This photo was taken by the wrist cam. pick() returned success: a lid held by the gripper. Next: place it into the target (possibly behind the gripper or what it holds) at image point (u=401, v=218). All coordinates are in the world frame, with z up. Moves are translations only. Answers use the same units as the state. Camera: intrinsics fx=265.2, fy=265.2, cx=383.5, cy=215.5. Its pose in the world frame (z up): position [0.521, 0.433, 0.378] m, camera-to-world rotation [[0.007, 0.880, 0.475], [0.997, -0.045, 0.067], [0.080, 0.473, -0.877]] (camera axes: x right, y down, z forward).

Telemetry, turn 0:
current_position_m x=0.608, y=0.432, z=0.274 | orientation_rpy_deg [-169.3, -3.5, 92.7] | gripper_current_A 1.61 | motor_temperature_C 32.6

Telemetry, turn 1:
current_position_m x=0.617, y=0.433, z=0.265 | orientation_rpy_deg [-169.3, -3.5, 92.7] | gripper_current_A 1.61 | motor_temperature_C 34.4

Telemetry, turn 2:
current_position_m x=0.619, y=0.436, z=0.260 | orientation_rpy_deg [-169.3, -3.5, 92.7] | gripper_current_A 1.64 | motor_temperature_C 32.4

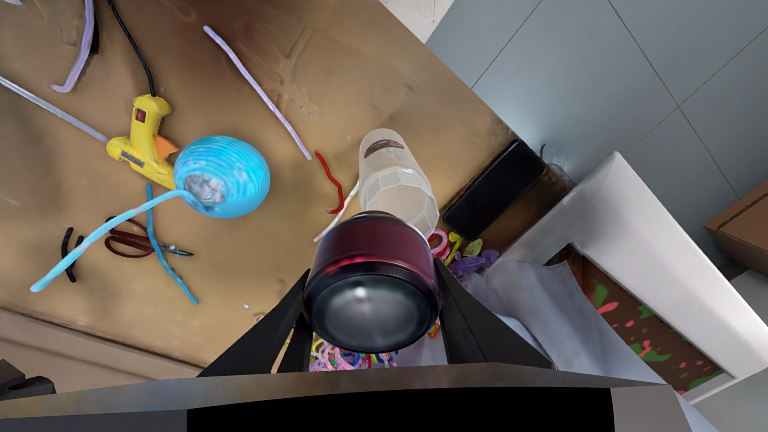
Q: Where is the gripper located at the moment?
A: x=0.619, y=0.436, z=0.260

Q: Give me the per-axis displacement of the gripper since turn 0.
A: x=0.011, y=0.004, z=-0.014

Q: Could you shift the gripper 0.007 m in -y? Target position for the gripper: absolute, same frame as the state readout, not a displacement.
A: x=0.619, y=0.429, z=0.260
